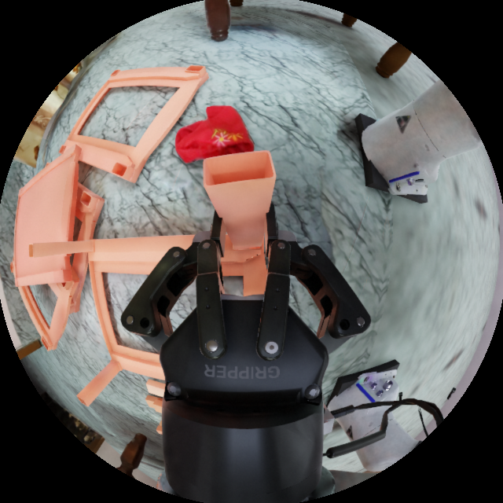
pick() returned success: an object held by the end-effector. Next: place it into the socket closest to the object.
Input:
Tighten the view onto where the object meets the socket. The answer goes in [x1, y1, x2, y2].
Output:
[210, 180, 330, 300]
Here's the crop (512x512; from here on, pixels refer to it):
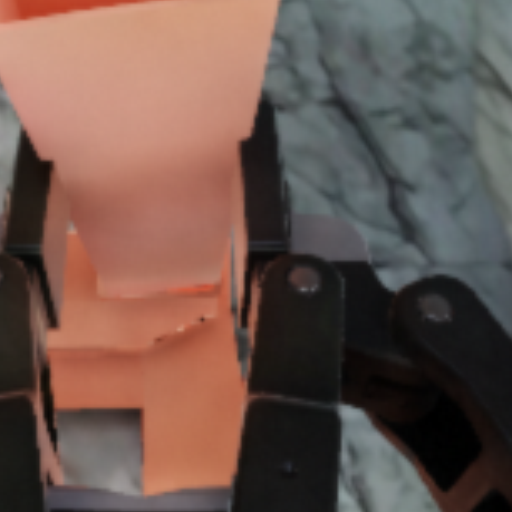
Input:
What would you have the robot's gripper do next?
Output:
Tilt the object's back end 2 deg right and 14 deg toward the bottom of the picture, pivoting on its leading end. Turn it 7 deg clockwise, as seen from its back end. Then slide it straight in.
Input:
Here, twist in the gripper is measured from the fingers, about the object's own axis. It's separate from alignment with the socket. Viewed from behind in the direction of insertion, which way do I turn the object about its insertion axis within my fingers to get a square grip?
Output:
Clockwise
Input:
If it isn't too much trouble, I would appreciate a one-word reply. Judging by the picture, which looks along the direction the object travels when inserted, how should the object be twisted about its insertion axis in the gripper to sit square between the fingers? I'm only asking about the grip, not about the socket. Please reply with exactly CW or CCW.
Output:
CW
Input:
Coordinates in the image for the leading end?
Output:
(160, 259)
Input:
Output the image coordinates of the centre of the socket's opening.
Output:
(159, 261)
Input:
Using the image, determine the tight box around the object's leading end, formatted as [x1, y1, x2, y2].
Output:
[100, 222, 221, 298]
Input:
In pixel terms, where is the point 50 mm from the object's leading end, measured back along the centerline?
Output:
(154, 212)
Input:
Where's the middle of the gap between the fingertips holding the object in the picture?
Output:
(151, 138)
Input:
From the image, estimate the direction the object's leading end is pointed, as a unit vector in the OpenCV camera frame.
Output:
[0.01, 0.18, 0.98]
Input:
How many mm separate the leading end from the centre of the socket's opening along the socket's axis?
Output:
Hard to tell from nearly end-on: about 0 to 23 mm. A side view would help.
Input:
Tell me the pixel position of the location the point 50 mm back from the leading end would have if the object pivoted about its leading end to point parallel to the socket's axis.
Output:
(162, 262)
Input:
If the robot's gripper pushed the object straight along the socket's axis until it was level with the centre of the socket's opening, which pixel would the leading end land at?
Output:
(160, 259)
